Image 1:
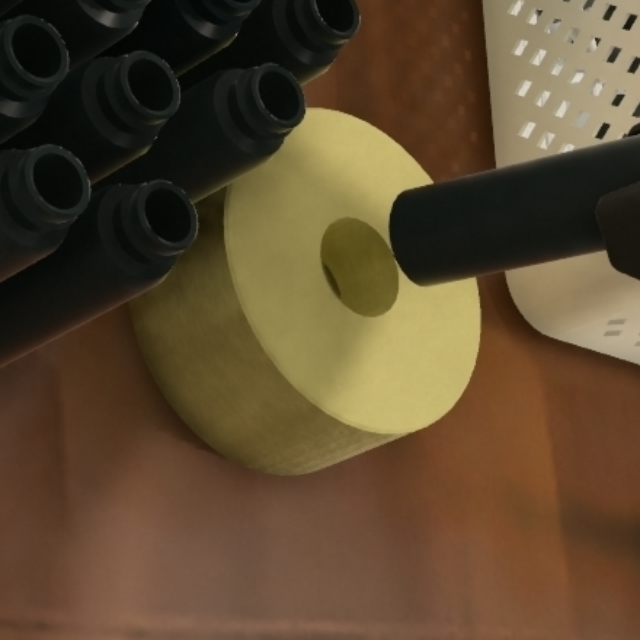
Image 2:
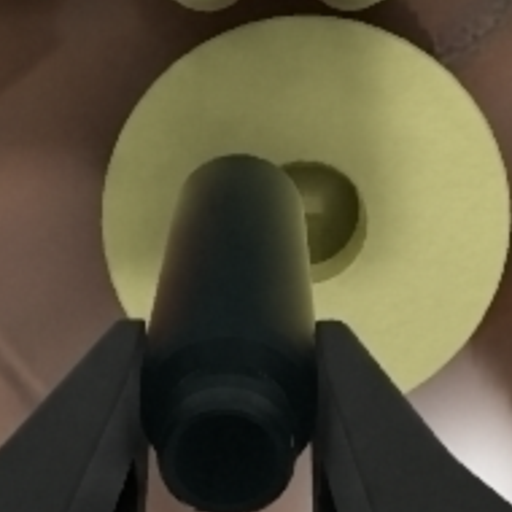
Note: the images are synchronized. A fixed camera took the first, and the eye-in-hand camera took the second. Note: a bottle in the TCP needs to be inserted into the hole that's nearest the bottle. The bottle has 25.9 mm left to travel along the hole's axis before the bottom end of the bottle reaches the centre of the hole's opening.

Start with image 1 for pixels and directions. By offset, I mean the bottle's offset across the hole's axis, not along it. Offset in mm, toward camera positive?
11.4 mm
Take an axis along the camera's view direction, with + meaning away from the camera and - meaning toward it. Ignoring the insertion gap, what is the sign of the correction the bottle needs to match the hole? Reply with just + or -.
+
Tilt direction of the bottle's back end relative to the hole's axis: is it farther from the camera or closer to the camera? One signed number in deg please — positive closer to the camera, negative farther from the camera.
-6
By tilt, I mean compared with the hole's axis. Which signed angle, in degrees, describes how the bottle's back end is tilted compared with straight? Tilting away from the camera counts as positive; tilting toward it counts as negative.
+6°
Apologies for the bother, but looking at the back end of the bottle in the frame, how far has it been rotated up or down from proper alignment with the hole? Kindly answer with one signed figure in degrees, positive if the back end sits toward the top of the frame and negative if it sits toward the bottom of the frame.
-11°
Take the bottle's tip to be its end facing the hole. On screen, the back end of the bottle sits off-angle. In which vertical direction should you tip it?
Up
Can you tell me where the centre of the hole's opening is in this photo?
(360, 266)
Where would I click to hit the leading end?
(415, 238)
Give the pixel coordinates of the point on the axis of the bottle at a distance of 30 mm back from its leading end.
(550, 208)
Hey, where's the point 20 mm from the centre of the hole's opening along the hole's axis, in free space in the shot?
(429, 233)
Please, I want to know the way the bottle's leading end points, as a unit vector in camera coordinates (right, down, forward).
[-0.81, 0.18, 0.56]
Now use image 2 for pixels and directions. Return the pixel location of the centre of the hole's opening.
(304, 223)
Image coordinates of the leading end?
(238, 214)
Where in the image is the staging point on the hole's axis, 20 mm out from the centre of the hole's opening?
(308, 242)
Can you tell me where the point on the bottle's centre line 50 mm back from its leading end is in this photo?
(229, 386)
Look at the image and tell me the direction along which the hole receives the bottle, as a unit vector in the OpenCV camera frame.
[0.04, -0.15, 0.99]
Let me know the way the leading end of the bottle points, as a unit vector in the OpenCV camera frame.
[0.03, -0.36, 0.93]
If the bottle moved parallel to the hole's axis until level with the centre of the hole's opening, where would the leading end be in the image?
(243, 192)
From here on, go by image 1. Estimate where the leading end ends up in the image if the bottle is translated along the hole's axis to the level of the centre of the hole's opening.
(324, 282)
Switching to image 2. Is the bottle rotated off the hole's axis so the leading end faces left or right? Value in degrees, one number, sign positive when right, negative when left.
-1
